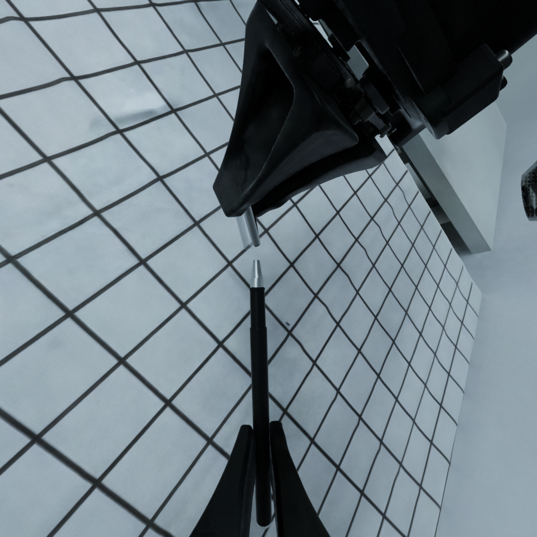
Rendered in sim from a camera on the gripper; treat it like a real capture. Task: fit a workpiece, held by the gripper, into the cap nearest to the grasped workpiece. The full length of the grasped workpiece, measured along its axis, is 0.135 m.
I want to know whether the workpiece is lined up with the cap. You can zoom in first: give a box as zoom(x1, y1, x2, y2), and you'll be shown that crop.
zoom(180, 220, 280, 320)
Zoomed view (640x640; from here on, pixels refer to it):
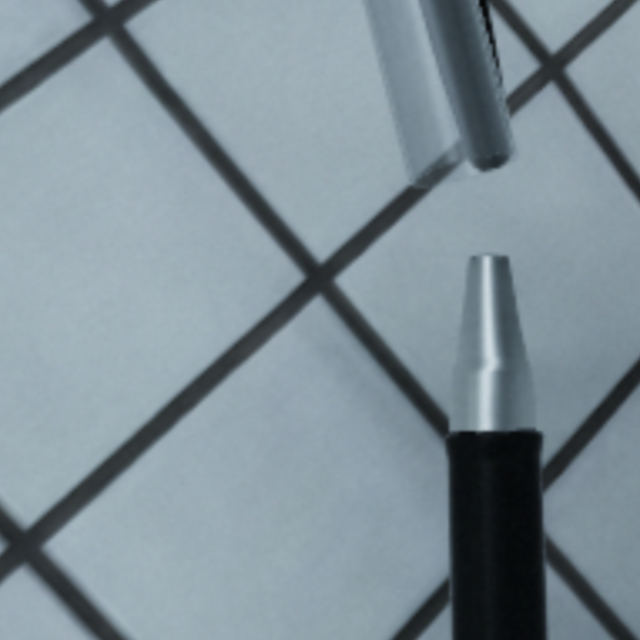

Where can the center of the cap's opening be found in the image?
(464, 170)

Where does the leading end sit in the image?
(488, 255)

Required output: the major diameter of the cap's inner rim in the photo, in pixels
105 px

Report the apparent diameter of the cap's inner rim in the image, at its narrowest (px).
18 px

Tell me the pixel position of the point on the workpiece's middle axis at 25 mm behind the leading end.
(497, 547)

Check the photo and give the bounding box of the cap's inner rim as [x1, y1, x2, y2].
[412, 154, 514, 185]

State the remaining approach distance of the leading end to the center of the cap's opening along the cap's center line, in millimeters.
7.3 mm

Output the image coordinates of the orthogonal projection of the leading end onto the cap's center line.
(485, 253)

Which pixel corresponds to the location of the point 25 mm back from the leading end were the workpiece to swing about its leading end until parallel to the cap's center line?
(561, 537)

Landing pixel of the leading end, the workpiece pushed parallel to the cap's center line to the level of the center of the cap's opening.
(467, 174)

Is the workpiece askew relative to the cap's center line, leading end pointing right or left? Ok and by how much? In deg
Right, 13°

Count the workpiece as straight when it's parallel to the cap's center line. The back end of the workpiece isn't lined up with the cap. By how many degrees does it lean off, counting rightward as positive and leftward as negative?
-13°
